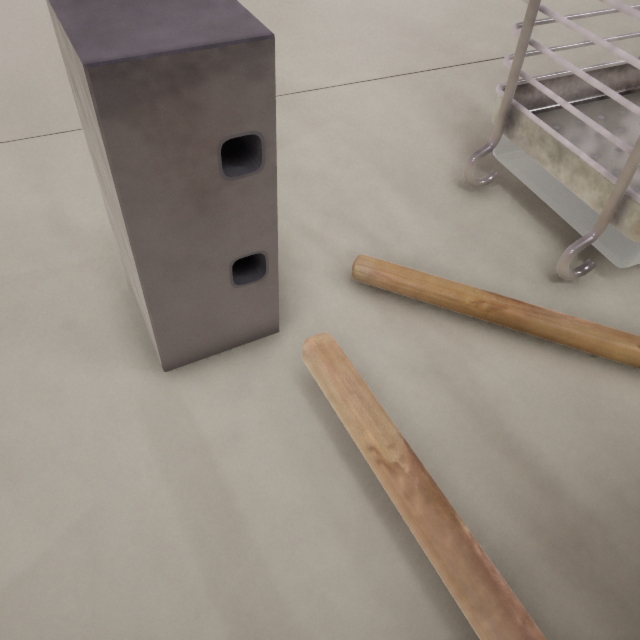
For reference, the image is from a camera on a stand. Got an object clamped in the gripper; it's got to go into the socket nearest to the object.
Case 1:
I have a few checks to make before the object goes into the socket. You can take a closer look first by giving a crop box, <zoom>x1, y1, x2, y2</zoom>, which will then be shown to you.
<zoom>150, 170, 410, 430</zoom>
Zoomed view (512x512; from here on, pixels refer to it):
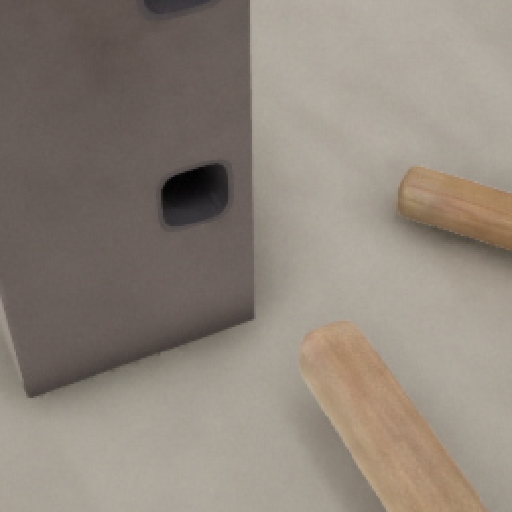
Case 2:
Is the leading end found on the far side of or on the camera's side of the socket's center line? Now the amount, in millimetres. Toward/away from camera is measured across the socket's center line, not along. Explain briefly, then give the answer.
Leading end at (322, 340), socket at (195, 196)
Gap along the axis ≈ 32.0 mm
Pushed straight in, it lands at (209, 166)
Its miss has a component of 17.7 px towards the camera
Scale that way ≈ 5.46 px/mm
Offset = 17.7 / 5.46 = 3.2 mm
So: camera's side, 3.2 mm
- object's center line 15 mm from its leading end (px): (390, 440)
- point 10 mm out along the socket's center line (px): (227, 245)
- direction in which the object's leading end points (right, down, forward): [-0.47, -0.67, 0.57]
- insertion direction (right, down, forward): [-0.46, -0.67, 0.58]
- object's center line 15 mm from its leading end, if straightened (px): (388, 440)
